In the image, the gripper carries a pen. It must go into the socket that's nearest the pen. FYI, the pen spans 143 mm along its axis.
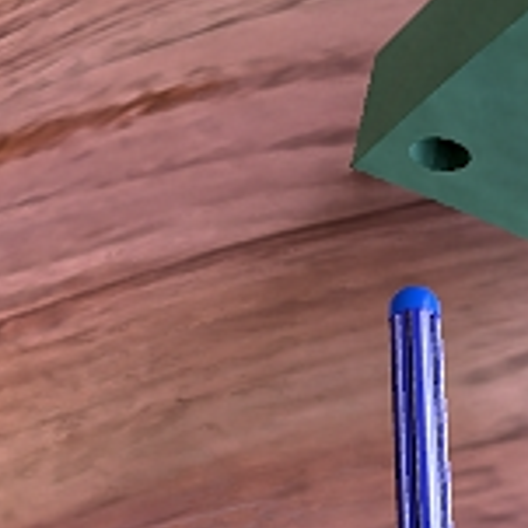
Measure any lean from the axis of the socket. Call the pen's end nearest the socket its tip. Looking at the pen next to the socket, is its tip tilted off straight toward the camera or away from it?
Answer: Its tip is tilted off away from the camera.
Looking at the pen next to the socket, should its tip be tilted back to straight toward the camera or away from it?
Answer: Its tip should be tilted back toward the camera.
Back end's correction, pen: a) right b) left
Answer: b
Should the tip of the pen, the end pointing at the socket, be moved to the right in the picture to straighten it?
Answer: Yes
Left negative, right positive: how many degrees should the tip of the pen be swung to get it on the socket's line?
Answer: 9.7°
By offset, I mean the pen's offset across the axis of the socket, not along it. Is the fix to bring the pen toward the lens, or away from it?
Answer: Away from the lens, 7.5 mm.
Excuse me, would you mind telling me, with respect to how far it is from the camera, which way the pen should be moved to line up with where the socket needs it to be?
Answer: Farther from the camera
